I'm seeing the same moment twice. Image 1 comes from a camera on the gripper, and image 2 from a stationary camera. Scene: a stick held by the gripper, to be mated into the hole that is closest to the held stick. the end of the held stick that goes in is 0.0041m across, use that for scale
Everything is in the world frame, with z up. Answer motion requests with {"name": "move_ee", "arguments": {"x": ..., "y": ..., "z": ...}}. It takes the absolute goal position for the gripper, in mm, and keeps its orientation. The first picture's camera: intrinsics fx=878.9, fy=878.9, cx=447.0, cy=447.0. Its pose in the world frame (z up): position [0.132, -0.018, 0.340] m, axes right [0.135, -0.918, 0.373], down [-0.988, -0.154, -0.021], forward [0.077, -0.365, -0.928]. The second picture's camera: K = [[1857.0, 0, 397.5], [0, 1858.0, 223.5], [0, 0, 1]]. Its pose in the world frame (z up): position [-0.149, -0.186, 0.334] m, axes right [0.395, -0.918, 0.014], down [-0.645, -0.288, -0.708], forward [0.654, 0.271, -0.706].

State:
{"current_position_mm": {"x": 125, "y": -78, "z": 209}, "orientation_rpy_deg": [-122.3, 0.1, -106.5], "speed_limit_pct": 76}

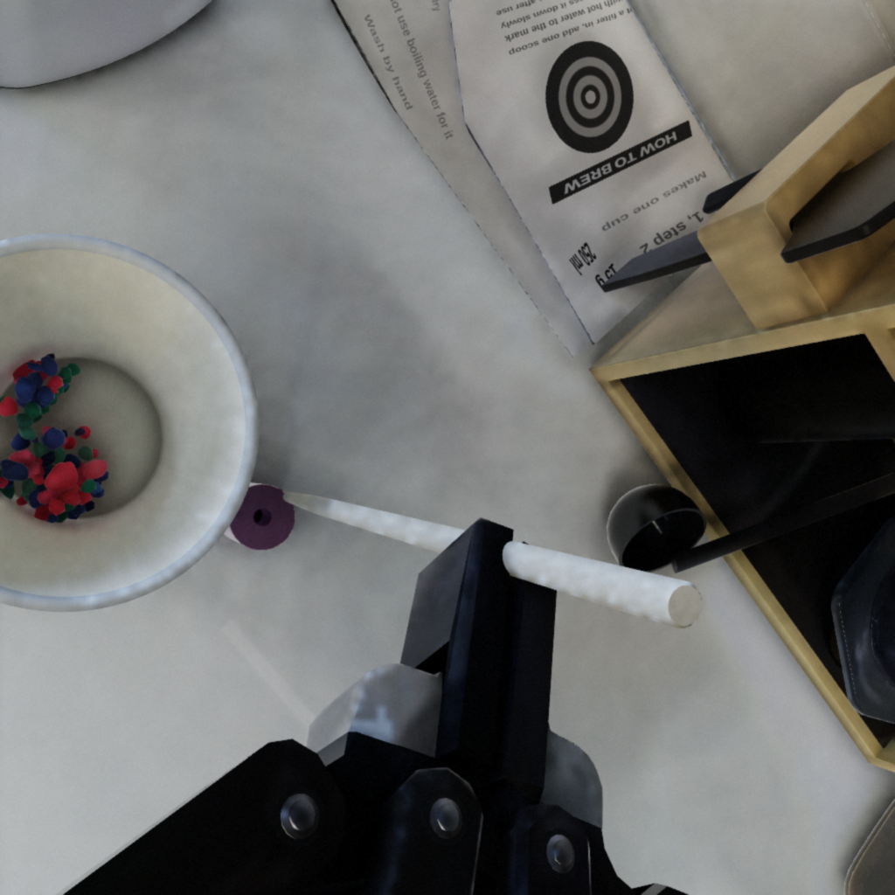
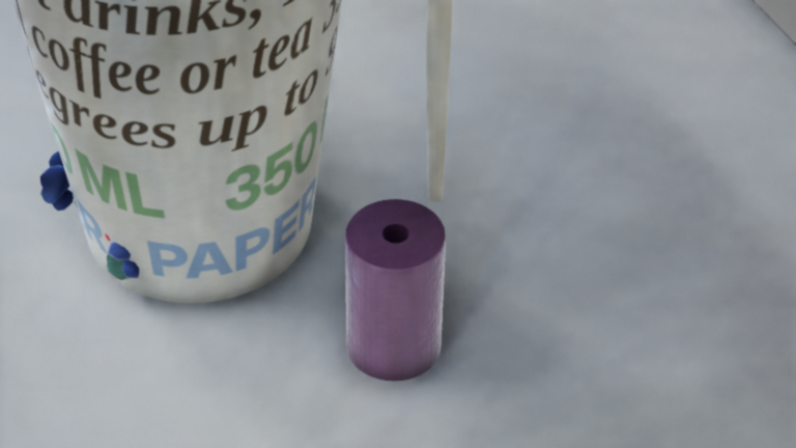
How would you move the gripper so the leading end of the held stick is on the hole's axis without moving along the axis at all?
{"name": "move_ee", "arguments": {"x": 117, "y": -72, "z": 209}}
